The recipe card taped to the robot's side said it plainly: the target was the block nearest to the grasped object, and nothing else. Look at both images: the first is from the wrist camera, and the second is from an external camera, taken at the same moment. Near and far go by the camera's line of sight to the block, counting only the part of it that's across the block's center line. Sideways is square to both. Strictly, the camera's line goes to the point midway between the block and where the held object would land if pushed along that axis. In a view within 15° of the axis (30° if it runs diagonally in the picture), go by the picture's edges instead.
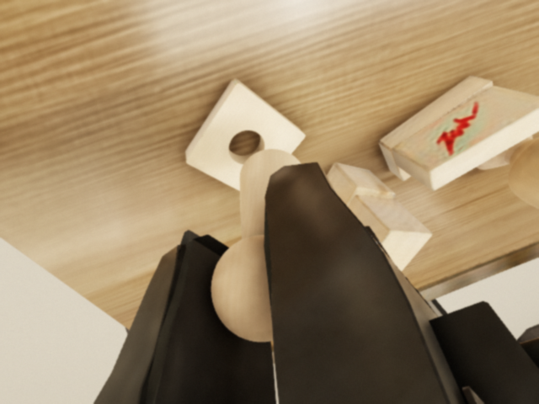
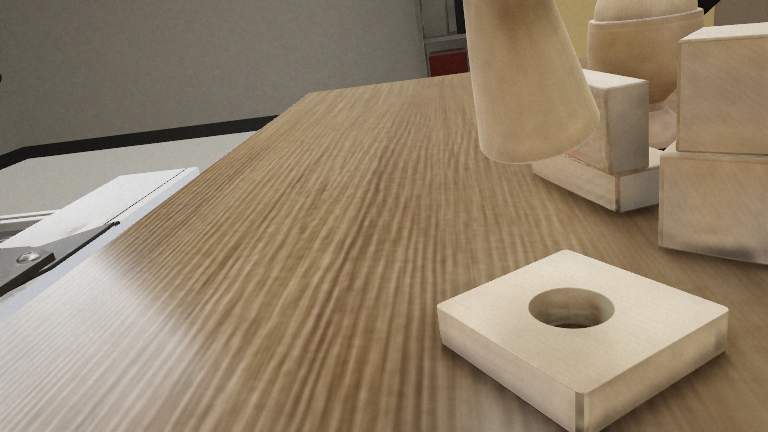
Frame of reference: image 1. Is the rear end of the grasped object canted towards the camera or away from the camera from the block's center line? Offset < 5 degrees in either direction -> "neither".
Towards
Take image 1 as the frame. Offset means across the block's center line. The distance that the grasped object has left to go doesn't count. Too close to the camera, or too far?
Too close.
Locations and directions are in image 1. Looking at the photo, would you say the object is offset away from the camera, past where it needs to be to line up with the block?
No
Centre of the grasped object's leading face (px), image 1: (272, 180)
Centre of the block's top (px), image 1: (247, 148)
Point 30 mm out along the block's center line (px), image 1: (260, 180)
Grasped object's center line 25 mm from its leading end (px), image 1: (268, 217)
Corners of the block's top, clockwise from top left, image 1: (237, 81), (306, 135), (254, 198), (183, 163)
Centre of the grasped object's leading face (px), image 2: (538, 130)
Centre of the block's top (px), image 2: (572, 306)
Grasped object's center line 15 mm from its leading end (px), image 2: (521, 64)
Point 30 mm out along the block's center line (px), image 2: (568, 177)
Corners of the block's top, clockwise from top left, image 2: (433, 305), (565, 248), (732, 308), (583, 397)
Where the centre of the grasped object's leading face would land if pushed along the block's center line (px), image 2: (546, 300)
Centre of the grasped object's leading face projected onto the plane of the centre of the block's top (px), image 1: (251, 137)
